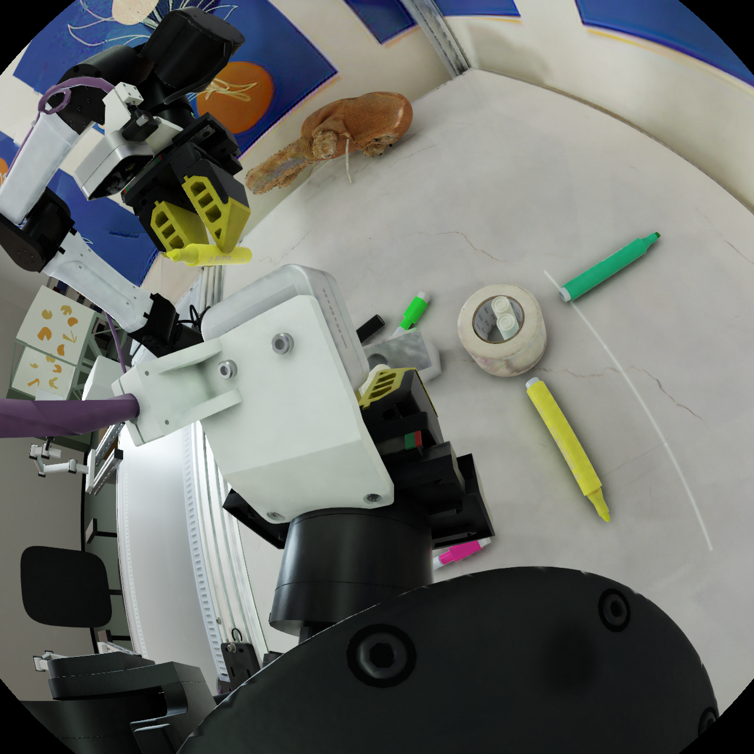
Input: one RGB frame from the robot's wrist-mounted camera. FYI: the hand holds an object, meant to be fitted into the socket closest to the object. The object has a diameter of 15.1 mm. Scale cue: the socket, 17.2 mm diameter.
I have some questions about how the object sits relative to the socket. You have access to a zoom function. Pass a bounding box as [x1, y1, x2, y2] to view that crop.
[340, 300, 440, 400]
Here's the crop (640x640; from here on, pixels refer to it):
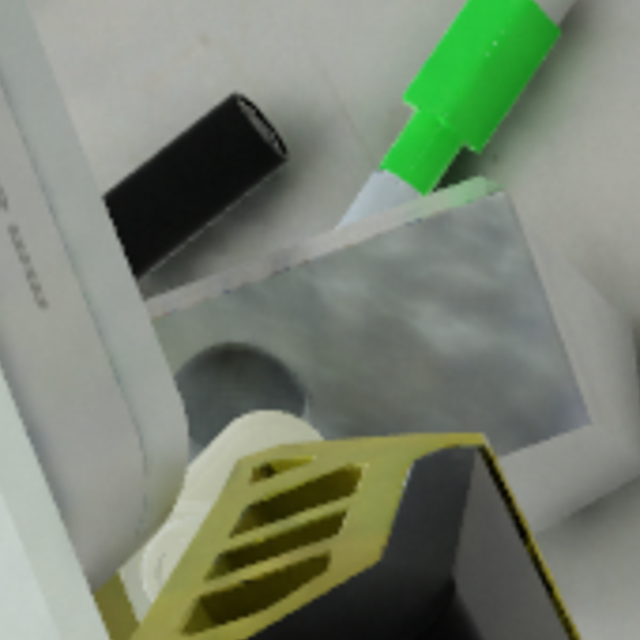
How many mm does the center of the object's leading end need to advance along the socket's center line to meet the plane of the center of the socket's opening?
Can't tell exactly from nearly end-on: roughly 0 to 11 mm. A side view would help.
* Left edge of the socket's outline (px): [159, 418]
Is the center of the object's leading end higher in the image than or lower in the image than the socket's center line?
Lower
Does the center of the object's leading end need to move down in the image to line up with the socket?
No
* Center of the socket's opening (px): [235, 418]
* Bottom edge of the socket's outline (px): [235, 493]
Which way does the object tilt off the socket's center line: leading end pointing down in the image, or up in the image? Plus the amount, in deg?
Can't tell exactly from this view: somewhere between 35° up and 10° down. A closer look or another angle would help.
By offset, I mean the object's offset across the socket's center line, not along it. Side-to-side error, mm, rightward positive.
4 mm
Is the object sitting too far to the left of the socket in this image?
No
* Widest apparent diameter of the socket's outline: 150 px
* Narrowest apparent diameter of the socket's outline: 148 px
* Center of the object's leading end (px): [272, 477]
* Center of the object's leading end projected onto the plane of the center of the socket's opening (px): [272, 465]
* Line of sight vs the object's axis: 17°
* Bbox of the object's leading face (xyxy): [206, 409, 339, 541]
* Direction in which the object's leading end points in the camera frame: [0.20, -0.23, 0.95]
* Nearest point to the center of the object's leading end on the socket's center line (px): [234, 428]
